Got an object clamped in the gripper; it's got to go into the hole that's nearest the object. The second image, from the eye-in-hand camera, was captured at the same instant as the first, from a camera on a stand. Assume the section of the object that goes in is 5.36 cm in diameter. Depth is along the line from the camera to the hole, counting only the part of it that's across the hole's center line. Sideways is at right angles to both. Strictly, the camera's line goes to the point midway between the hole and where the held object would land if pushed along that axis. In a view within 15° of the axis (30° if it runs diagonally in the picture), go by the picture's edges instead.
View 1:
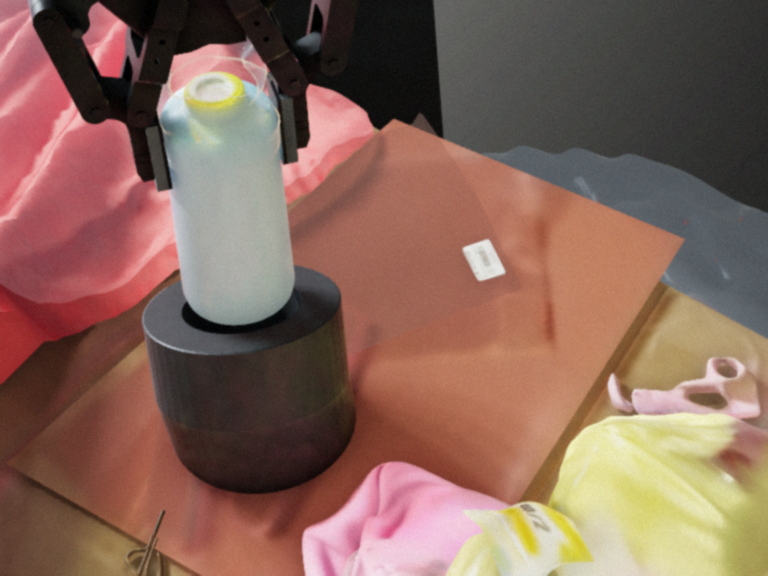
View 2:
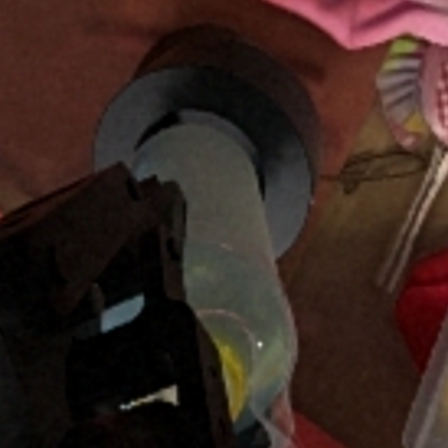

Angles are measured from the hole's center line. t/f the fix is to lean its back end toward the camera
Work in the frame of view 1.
false
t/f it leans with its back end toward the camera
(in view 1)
true
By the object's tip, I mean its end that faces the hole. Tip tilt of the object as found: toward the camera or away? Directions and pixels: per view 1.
As found, the tip is tilted 18° away from the camera.
